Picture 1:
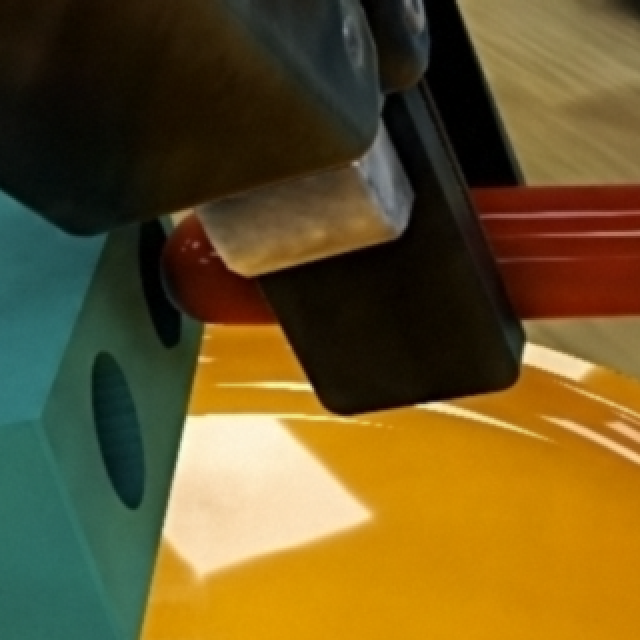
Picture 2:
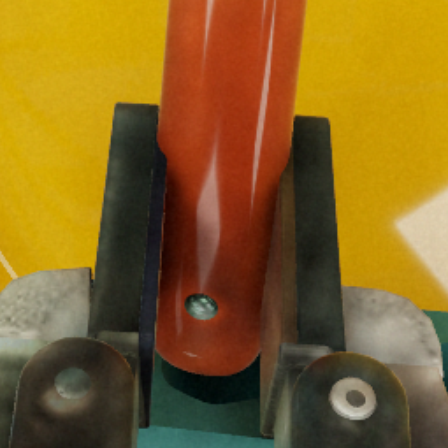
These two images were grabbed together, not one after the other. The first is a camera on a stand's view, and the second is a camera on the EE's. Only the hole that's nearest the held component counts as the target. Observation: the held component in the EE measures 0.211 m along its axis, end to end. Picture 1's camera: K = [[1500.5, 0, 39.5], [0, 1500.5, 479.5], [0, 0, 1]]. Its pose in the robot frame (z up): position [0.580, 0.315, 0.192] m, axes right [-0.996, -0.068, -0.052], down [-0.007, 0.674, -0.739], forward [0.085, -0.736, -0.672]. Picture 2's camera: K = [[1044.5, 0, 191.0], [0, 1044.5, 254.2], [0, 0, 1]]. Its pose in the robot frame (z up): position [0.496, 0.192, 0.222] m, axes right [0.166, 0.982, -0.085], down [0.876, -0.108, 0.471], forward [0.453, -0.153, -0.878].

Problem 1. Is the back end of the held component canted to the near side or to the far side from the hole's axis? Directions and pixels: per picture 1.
Near side
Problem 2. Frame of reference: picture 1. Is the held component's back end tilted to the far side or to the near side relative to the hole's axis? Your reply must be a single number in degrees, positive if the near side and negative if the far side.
+5
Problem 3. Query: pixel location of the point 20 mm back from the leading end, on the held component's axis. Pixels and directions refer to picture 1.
(337, 257)
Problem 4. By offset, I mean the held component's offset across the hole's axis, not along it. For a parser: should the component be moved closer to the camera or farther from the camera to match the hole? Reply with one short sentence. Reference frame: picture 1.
It should be moved closer to the camera.
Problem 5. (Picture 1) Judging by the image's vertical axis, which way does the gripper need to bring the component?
Down
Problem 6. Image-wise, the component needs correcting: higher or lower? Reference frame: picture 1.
Lower
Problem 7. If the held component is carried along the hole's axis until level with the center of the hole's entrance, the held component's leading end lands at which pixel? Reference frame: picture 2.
(203, 363)
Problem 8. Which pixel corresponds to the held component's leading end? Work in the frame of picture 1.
(165, 263)
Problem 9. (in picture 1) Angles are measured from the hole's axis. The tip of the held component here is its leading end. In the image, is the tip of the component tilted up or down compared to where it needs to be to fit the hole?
up
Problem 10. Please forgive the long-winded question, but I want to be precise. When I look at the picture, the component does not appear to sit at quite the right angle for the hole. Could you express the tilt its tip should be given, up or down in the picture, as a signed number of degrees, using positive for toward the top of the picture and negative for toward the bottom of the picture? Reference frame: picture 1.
-11°
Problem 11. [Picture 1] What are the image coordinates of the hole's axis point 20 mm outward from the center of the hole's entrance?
(333, 239)
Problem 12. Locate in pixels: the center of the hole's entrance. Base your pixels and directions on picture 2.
(223, 361)
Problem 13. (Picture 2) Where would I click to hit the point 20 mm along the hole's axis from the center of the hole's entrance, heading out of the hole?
(207, 270)
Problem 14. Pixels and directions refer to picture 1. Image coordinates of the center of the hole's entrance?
(160, 280)
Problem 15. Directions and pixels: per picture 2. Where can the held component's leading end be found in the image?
(203, 362)
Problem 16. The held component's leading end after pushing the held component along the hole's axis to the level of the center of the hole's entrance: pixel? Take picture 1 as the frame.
(161, 264)
